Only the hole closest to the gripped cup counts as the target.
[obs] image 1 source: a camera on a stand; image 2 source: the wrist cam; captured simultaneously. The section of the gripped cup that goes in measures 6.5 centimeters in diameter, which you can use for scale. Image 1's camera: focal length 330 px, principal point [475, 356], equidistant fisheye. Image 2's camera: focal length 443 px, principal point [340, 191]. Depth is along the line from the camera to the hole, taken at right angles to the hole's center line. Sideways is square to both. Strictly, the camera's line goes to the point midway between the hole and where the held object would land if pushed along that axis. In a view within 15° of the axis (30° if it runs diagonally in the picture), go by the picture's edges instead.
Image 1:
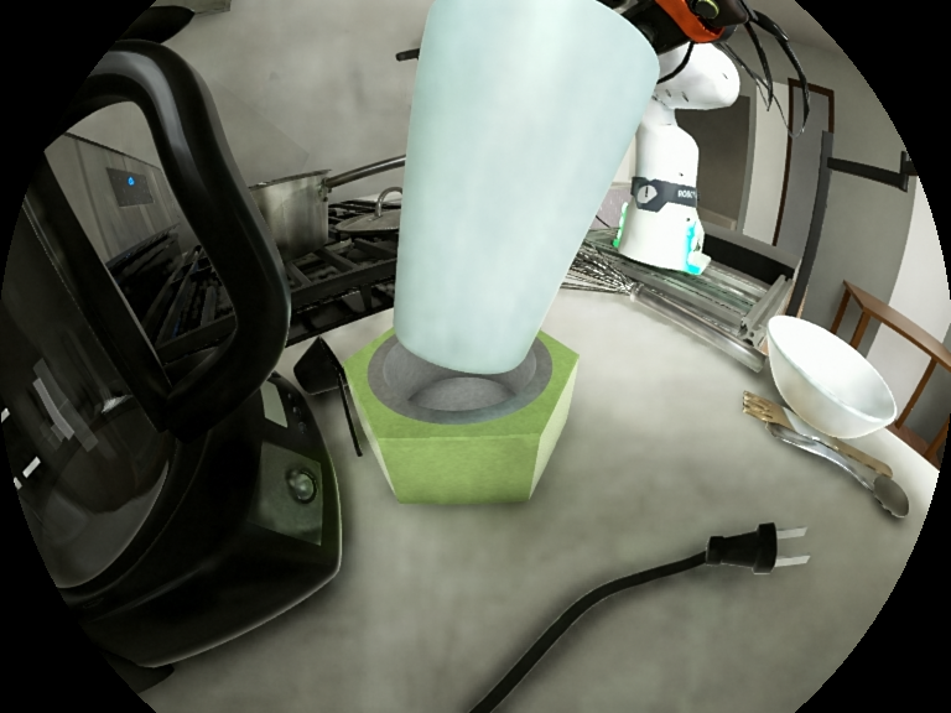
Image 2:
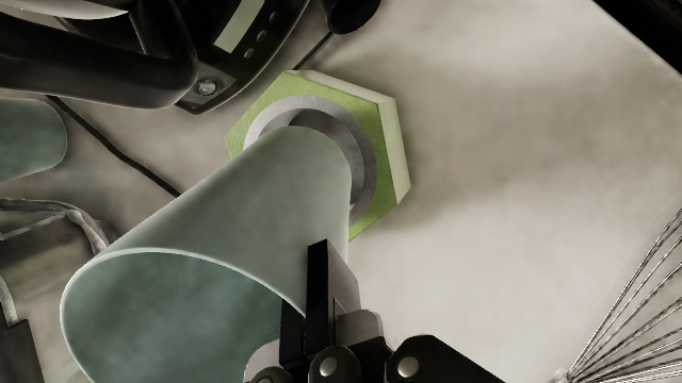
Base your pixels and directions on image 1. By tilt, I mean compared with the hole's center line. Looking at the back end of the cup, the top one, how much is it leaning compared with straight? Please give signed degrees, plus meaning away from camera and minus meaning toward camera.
+5°
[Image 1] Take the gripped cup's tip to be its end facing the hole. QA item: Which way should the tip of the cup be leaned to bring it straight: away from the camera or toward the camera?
The tip should be leaned 5° away from the camera.
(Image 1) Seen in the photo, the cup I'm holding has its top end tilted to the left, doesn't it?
No
